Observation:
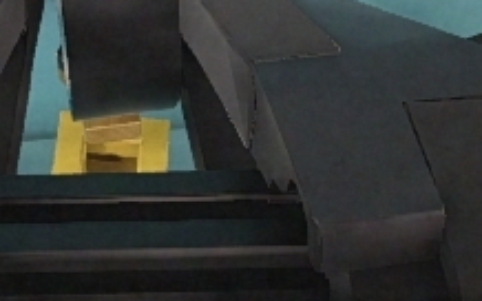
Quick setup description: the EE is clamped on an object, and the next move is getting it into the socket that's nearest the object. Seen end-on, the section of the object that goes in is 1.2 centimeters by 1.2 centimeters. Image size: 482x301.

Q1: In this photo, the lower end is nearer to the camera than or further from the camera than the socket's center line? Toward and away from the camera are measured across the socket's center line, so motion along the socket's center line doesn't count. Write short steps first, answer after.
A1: Lower end at (109,122), socket at (110,163)
Gap along the axis ≈ 11.9 mm
Pushed straight in, it lands at (109,148)
Its miss has a component of 15.5 px further from the camera
Scale that way ≈ 3.92 px/mm
Offset = 15.5 / 3.92 = 4.0 mm
Answer: further
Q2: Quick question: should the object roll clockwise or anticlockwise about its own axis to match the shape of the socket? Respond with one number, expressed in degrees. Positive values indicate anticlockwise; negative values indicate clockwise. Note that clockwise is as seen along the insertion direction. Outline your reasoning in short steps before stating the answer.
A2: Across its lower end, its midline runs from (85,125) to (134,119)
Matched to the socket, that would run from (85,120) to (134,124)
So it's rolled about 13° anticlockwise
Answer: -13
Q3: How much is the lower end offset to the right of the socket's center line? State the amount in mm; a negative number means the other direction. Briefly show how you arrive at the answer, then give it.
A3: Lower end at (109,122), socket at (110,163)
Gap along the axis ≈ 11.9 mm
Pushed straight in, it lands at (109,148)
Its miss has a component of 1.2 px to the left
Scale that way ≈ 4.34 px/mm
Offset = 1.2 / 4.34 = 0.3 mm
Answer: -0.3
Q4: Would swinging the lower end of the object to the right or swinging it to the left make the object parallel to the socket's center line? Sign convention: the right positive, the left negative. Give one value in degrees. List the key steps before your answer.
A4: Lower end at (109,122)
30 mm back along its center line: (107,42)
If it were straight, that would be at (111,44)
The difference has a component of 3.7 px to the left
At about 5.11 px/mm, that's 3.7 / 5.11 = 0.7 mm
Its tail end leans asin(0.7 / 30) = 1° that way, so its lower end points to the right
Answer: -1
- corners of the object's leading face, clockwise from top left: (82,104), (130,98), (138,140), (88,147)
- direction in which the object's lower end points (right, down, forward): [0.02, 0.65, 0.76]
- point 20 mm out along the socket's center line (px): (111,119)
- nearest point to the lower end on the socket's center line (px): (110,138)
